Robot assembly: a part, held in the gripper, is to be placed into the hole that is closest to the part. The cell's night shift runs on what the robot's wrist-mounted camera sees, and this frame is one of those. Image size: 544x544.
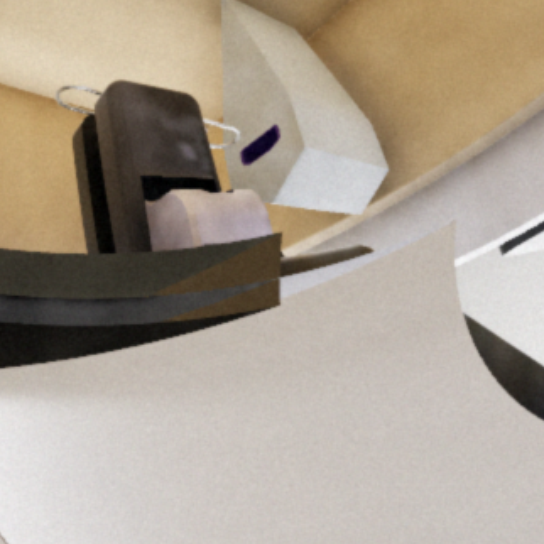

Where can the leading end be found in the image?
(236, 141)
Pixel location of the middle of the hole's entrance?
(259, 146)
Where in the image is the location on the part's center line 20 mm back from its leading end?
(169, 122)
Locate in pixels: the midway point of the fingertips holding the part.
(133, 112)
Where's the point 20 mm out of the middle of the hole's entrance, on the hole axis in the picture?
(201, 131)
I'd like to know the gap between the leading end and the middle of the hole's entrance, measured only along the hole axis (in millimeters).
12
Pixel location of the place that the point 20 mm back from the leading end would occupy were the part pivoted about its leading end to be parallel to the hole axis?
(169, 123)
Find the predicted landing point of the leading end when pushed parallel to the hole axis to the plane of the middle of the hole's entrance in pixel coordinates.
(270, 150)
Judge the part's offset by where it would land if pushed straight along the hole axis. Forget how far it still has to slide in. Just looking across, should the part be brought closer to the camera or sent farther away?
farther away
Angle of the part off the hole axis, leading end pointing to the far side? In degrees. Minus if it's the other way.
0
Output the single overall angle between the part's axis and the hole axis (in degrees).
1
